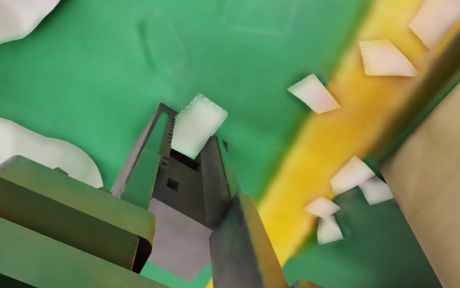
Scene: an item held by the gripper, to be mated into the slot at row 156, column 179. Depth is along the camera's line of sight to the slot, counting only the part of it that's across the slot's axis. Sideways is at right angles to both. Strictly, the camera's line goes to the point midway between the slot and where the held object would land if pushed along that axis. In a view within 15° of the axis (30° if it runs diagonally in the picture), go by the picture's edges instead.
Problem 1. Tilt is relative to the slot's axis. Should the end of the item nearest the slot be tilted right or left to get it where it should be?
right
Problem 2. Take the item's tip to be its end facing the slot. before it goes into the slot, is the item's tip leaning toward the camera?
no
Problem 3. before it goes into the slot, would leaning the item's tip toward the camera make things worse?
no
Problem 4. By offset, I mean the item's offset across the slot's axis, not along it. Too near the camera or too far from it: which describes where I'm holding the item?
Too near the camera.
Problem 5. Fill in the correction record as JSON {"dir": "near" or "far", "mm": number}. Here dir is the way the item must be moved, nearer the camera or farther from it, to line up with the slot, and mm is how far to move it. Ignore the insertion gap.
{"dir": "far", "mm": 10.4}
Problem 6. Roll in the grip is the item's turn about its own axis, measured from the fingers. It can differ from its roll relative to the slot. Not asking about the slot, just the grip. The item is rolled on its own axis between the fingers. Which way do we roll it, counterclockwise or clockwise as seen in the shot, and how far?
Clockwise, 7°
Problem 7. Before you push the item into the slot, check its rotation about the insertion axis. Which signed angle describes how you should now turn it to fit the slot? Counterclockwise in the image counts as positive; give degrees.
-7°
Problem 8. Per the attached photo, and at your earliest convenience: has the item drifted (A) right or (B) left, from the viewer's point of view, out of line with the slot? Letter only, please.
B
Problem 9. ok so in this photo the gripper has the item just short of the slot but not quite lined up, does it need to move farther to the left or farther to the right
farther to the right
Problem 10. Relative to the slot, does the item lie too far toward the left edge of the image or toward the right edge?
It lies too far toward the left edge.
